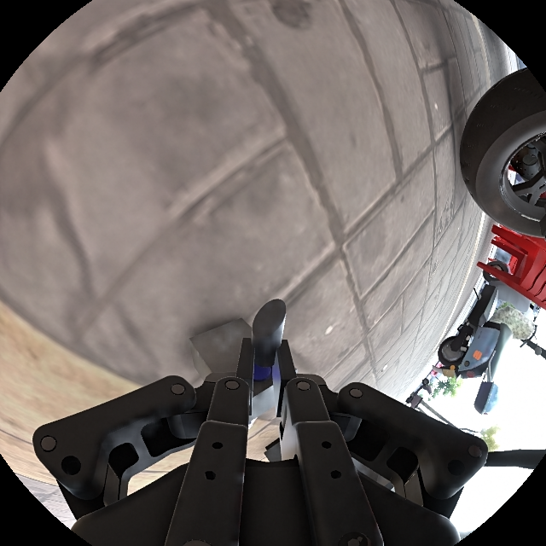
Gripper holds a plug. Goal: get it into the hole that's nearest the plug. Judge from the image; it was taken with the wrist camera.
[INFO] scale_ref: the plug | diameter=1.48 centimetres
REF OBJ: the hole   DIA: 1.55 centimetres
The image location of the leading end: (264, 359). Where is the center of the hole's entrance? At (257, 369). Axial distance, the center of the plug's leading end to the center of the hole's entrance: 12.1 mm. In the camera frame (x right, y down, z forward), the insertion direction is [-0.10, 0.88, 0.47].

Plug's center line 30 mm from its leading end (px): (268, 316)
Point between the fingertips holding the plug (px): (264, 354)
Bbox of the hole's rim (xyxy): [244, 359, 271, 379]
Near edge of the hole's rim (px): (256, 379)
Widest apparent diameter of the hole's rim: 27 px
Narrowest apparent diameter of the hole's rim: 20 px
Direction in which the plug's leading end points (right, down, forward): [-0.09, 0.88, 0.47]
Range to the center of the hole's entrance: 13.5 cm
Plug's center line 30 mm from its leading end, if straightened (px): (269, 316)
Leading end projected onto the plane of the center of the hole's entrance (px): (262, 372)

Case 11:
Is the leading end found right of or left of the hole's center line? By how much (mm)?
Right, 3.1 mm

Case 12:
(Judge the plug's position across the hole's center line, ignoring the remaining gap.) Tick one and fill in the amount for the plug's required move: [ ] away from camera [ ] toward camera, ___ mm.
Away from camera, 1.8 mm
